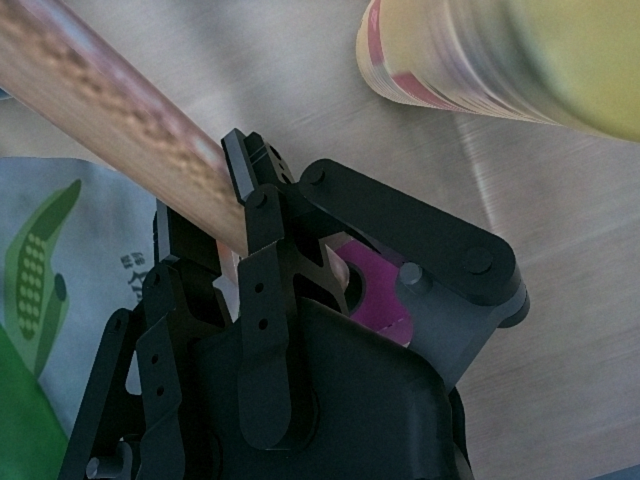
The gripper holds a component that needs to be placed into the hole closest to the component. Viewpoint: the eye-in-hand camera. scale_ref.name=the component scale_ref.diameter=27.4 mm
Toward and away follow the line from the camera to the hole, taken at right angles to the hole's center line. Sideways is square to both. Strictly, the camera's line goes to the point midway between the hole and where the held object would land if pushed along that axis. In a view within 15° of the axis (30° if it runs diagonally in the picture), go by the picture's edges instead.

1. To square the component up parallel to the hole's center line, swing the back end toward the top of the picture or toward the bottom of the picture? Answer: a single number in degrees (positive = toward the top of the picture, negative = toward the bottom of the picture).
-1
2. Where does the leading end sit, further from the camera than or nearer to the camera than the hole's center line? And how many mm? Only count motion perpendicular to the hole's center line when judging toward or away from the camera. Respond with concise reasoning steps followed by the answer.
Leading end at [326, 283], hole at [335, 290]
Gap along the axis ≈ 9.8 mm
Pushed straight in, it lands at [335, 289]
Its miss has a component of 0.9 px further from the camera
Scale that way ≈ 1.64 px/mm
Offset = 0.9 / 1.64 = 0.5 mm
=> further, 0.5 mm
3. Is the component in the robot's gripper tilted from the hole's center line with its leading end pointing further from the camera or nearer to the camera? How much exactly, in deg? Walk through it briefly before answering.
Leading end at [326, 283]
50 mm back along its center line: [260, 229]
If it were straight, that would be at [270, 239]
The difference has a component of 15.2 px further from the camera
At about 1.73 px/mm, that's 15.2 / 1.73 = 8.8 mm
Its back end leans asin(8.8 / 50) = 10° that way, so its leading end points nearer to the camera
=> nearer, 10 degrees
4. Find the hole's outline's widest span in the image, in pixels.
57 px
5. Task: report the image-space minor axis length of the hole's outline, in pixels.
48 px
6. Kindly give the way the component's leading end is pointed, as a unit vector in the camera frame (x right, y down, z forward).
[0.56, 0.52, 0.65]
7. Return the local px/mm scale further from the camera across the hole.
1.6
